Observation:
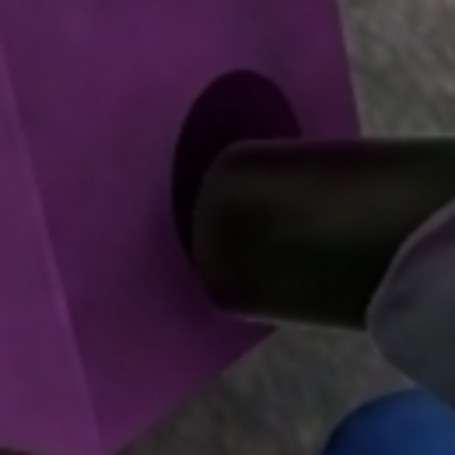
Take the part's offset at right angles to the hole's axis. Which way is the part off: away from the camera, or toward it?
toward
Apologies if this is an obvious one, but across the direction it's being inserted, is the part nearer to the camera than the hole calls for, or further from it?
nearer
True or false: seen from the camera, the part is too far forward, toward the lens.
True
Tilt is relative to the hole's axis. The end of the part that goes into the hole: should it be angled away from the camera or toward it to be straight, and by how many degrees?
Away from the camera, 4°
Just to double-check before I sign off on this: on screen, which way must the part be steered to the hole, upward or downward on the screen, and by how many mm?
Upward, 3.9 mm
